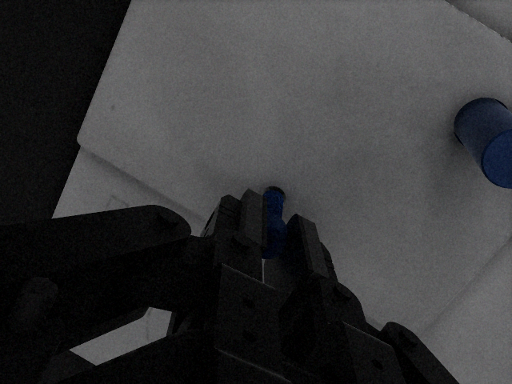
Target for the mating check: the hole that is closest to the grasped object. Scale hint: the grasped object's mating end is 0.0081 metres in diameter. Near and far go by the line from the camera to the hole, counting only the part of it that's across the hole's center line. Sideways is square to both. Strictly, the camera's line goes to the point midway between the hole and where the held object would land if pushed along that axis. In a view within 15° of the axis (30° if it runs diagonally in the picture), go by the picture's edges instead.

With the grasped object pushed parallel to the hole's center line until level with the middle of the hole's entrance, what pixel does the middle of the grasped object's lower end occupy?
(273, 198)
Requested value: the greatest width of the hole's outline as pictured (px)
25
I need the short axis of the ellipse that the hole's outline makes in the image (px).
22
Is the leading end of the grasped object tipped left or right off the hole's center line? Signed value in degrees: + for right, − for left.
-6.8
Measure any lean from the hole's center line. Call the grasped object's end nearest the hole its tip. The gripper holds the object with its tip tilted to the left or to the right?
The tip is tilted to the left.
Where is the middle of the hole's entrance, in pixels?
(273, 198)
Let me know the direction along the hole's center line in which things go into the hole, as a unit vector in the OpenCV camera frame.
[0.19, -0.36, 0.91]
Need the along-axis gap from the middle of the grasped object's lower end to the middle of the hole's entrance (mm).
2
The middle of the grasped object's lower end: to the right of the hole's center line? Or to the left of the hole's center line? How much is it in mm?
0 mm
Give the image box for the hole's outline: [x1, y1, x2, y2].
[261, 186, 285, 209]
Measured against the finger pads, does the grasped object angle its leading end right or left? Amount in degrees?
1.9 degrees right
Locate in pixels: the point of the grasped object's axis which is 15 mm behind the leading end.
(269, 221)
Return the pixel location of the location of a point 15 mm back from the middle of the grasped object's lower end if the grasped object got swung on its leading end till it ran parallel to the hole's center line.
(265, 216)
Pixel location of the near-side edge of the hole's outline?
(277, 187)
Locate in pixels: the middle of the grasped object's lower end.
(272, 199)
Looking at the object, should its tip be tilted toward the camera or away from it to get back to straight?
away
